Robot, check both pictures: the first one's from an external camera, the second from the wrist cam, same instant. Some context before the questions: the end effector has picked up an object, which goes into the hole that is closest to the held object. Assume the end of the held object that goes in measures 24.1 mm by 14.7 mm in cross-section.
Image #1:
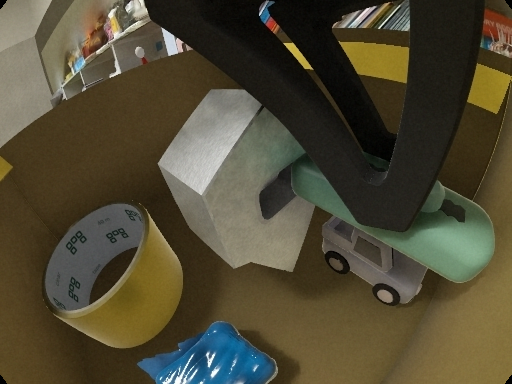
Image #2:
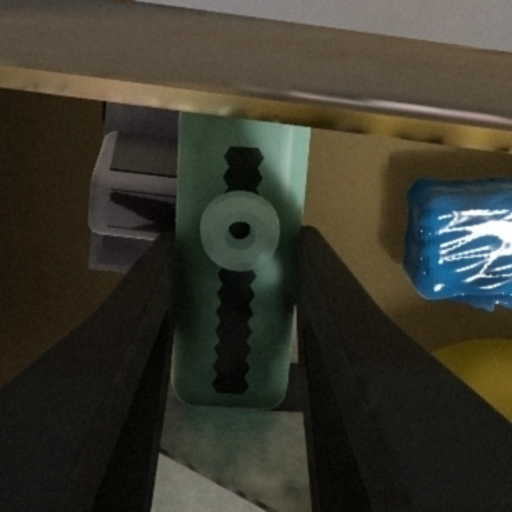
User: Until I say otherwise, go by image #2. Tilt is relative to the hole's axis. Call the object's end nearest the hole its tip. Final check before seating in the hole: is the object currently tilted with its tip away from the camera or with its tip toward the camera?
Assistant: It is tilted with its tip 4° toward the camera.

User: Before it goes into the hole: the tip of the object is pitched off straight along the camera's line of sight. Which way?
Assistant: Toward the lens

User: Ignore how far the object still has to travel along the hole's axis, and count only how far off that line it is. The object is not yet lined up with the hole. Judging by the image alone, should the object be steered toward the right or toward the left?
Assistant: Toward the right

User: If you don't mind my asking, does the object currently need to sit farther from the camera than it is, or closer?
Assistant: farther

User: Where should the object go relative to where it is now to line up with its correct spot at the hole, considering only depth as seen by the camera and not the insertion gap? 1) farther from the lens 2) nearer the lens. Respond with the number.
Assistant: 1

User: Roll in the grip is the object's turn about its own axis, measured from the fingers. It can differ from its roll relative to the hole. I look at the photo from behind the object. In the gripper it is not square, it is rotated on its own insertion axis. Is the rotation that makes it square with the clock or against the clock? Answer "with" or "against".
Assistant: with

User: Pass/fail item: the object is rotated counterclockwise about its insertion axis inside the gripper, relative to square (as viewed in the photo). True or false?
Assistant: True

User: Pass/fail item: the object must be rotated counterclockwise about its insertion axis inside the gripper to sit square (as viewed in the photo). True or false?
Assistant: False
